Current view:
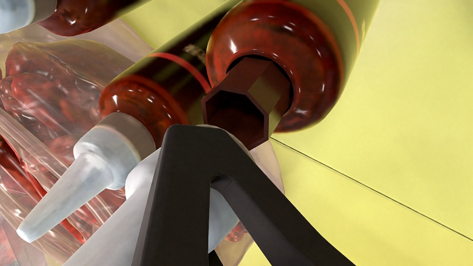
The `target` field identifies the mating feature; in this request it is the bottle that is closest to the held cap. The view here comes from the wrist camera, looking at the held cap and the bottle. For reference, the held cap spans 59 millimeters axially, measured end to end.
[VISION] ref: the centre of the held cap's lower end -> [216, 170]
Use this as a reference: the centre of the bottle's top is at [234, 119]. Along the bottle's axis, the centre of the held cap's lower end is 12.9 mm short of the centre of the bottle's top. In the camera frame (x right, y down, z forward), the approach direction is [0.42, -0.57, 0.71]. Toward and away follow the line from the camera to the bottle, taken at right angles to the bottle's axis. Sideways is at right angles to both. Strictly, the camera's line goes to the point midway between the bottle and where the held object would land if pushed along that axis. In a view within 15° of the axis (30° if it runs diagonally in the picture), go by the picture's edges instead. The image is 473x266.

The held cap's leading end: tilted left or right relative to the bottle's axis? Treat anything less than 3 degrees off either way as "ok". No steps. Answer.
right

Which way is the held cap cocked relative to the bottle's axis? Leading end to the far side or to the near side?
far side

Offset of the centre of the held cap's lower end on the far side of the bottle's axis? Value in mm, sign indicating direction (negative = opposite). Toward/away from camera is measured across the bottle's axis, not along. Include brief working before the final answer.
Leading end at [216, 170], bottle at [234, 119]
Gap along the axis ≈ 12.9 mm
Pushed straight on, it lands at [236, 142]
Its miss has a component of 17.3 px to the far side
Scale that way ≈ 2.42 px/mm
Offset = 17.3 / 2.42 = 7.1 mm
=> 7.1
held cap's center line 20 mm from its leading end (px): [169, 212]
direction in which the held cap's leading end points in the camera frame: [0.51, -0.41, 0.76]
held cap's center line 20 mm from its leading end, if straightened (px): [177, 224]
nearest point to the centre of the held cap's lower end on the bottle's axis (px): [213, 146]
